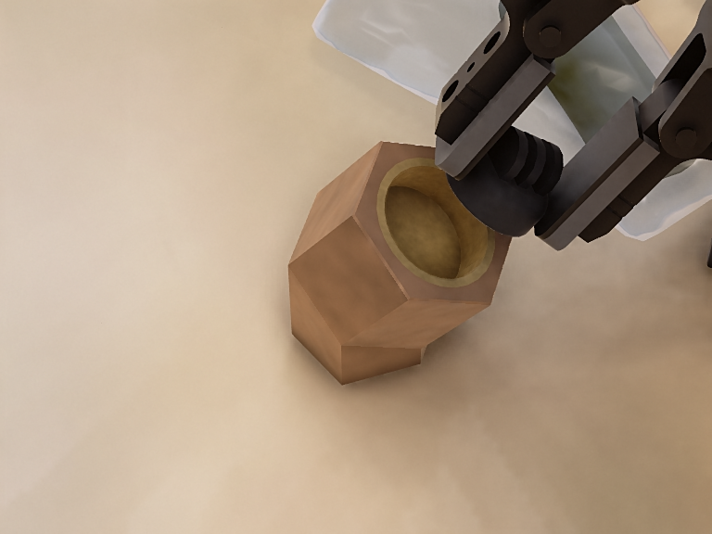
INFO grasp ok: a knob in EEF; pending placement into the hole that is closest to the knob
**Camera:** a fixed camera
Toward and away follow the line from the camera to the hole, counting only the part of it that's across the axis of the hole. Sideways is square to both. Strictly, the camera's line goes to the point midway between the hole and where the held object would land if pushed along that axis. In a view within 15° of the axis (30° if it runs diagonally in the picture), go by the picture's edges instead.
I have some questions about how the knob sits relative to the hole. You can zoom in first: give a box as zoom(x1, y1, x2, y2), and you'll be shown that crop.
zoom(310, 80, 610, 380)
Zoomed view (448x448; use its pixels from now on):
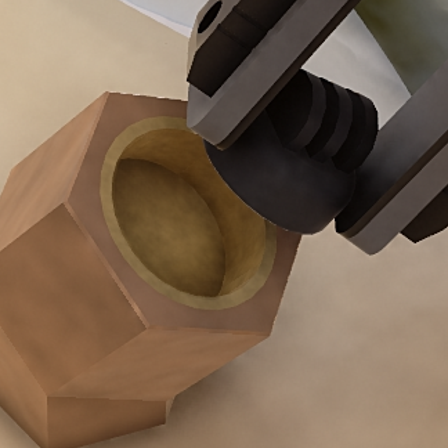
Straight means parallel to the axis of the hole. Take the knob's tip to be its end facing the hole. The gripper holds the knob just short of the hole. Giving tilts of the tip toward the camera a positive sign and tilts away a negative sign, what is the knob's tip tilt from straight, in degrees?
+22°
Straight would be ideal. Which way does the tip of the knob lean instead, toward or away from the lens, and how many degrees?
Toward the lens, 22°
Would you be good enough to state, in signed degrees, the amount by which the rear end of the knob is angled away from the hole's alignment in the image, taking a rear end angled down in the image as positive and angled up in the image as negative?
-10°
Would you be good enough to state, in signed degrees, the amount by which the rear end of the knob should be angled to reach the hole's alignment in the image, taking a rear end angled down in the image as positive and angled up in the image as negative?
+10°
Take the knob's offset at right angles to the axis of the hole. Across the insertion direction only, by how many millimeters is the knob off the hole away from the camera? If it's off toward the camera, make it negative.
+9.9 mm
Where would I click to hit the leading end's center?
(262, 176)
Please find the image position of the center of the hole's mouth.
(190, 211)
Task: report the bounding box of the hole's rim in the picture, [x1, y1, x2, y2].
[111, 128, 265, 296]
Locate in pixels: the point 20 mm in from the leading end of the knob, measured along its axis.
(339, 95)
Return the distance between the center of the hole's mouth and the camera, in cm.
44.6 cm
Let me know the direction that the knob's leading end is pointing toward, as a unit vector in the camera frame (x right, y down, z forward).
[-0.59, 0.65, 0.48]
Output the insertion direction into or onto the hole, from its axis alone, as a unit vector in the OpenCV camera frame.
[-0.51, 0.37, 0.78]
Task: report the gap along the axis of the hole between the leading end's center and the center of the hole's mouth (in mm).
9.0 mm
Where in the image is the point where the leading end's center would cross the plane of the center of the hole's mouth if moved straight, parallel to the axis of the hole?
(232, 197)
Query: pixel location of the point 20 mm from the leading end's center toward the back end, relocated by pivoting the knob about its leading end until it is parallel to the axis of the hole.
(332, 126)
